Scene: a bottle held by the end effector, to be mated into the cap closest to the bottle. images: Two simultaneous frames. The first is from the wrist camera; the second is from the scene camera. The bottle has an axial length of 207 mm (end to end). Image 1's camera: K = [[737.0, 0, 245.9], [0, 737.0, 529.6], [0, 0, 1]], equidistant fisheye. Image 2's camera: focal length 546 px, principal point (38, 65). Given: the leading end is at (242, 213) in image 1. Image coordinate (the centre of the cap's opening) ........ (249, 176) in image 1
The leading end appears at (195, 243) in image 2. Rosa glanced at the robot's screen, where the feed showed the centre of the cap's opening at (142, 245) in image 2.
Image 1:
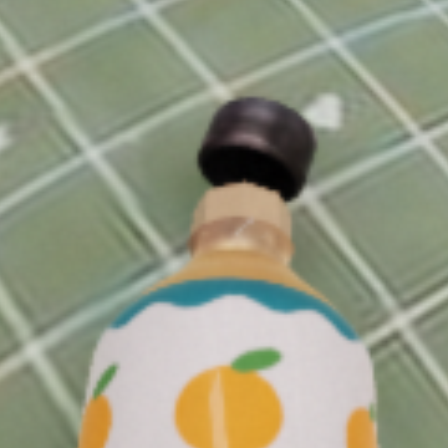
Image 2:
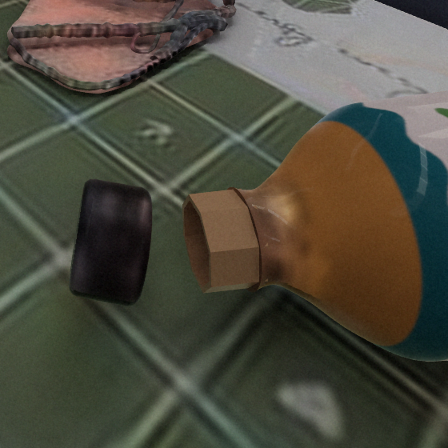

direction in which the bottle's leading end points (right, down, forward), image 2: [-0.99, 0.10, 0.00]
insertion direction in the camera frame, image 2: [-0.98, -0.15, 0.10]
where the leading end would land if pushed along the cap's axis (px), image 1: (256, 173)
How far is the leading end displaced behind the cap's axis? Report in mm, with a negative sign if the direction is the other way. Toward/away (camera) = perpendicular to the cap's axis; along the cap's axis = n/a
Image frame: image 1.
-2.8
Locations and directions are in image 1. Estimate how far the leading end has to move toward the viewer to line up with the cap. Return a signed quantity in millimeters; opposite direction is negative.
-2.8
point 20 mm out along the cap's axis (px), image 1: (227, 237)
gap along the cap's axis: 13.2 mm
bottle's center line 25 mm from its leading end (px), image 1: (237, 293)
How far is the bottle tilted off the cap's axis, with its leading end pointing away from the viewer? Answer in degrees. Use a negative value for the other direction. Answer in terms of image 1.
11
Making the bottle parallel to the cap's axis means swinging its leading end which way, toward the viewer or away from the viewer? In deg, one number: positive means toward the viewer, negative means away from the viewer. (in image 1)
11
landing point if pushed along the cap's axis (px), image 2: (144, 233)
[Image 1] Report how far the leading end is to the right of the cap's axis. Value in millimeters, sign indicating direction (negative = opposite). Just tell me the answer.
1.6
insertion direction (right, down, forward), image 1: [0.28, -0.95, 0.11]
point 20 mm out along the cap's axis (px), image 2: (220, 260)
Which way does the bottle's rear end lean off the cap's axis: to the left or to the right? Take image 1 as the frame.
right
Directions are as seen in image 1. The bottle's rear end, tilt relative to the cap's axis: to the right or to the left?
right
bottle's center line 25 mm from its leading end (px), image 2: (291, 233)
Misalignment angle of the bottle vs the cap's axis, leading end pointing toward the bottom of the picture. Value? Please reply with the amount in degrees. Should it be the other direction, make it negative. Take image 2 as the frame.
16
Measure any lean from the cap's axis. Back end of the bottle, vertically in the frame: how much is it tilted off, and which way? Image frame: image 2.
16°, up
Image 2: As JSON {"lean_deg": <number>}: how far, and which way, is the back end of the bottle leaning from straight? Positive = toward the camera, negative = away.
{"lean_deg": -2}
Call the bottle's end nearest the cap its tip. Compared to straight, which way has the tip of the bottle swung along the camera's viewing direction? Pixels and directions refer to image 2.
Toward the camera
